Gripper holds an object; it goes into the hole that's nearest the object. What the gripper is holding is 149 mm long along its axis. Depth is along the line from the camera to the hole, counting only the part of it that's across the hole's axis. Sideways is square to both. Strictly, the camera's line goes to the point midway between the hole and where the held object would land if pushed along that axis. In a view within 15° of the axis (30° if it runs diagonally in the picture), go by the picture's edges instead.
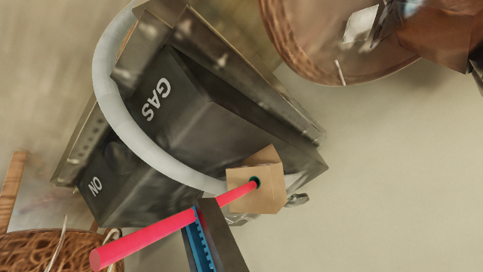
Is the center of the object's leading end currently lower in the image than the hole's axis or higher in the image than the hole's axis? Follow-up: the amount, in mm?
Lower, 2 mm
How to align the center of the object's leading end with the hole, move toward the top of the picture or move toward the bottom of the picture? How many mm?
Up, 2 mm
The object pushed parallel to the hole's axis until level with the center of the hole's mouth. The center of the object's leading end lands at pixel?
(253, 184)
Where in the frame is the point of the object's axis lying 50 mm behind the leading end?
(230, 196)
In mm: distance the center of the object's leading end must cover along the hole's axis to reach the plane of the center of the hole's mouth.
Hard to tell at this size: roughly 0 to 17 mm. A closer look would settle it.
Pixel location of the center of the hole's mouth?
(254, 182)
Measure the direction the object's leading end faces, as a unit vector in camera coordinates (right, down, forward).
[0.45, 0.06, 0.89]
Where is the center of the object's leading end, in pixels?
(252, 185)
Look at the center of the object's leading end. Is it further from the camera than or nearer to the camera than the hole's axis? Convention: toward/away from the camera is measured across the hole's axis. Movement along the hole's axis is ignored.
Further
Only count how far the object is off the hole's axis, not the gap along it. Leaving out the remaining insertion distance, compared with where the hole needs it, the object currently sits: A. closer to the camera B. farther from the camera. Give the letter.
B
